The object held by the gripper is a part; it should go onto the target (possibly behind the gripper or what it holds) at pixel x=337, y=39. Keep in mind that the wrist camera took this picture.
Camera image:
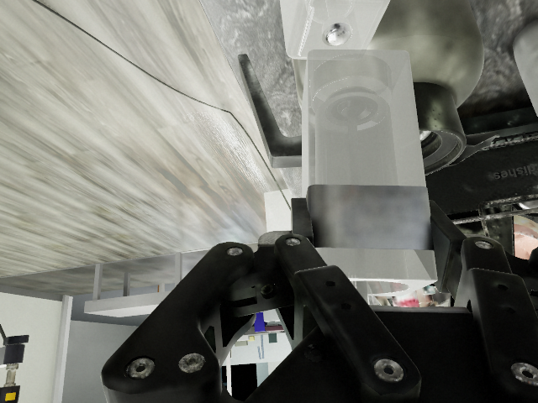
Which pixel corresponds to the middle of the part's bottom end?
(349, 81)
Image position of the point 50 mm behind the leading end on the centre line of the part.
(355, 169)
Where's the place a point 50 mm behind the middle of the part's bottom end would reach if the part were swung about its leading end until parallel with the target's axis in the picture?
(366, 168)
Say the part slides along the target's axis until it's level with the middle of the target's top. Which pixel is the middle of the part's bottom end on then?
(342, 43)
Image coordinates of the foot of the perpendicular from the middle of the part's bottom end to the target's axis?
(345, 77)
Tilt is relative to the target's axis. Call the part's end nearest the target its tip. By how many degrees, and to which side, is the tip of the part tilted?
6° to the right
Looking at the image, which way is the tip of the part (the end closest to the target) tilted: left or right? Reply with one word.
right
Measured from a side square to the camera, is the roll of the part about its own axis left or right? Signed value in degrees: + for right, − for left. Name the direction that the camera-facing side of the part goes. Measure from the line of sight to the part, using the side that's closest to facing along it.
12
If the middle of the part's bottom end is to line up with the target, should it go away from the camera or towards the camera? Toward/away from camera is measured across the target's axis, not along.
towards
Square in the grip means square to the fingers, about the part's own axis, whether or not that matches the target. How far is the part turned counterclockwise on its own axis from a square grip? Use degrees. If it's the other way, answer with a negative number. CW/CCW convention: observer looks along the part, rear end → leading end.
-1
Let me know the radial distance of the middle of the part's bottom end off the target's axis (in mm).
4.8 mm
